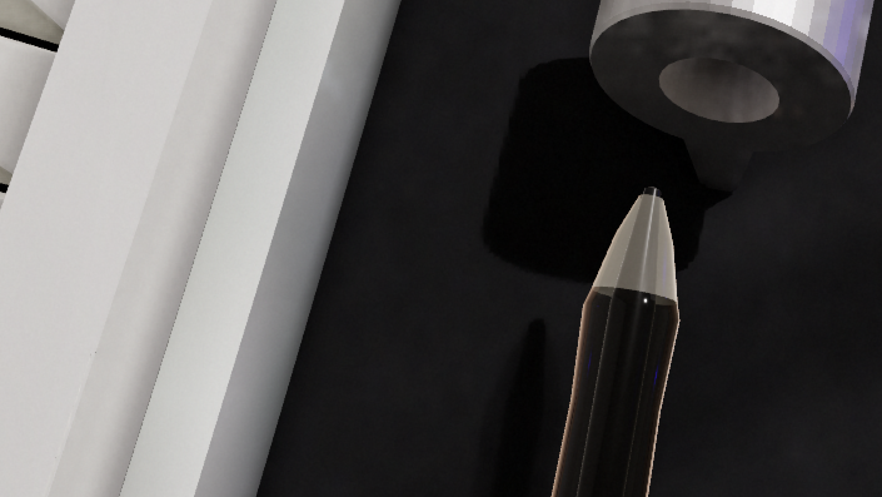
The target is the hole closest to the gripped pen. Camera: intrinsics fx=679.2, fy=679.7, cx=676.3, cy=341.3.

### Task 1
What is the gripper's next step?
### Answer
Tilt the gripped pen's back end 3° left and 3° toward the camera, pivoting on its leading end. Shift the gripped pen 5 mm right. Then guide it straight in.
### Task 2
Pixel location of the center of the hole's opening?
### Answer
(718, 92)
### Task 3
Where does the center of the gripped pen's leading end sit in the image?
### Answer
(653, 186)
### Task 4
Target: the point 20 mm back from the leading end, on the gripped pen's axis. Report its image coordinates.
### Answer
(625, 349)
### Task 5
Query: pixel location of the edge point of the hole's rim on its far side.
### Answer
(710, 119)
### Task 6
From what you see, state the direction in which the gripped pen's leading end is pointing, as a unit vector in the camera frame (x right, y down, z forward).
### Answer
[0.16, -0.98, 0.08]
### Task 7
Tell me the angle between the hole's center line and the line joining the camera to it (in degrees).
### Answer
63
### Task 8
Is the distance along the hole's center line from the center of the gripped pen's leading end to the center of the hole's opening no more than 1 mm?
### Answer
no
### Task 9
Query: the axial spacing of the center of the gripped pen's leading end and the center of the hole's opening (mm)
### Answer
14
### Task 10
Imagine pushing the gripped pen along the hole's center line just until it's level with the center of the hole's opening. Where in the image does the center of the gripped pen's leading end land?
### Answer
(677, 80)
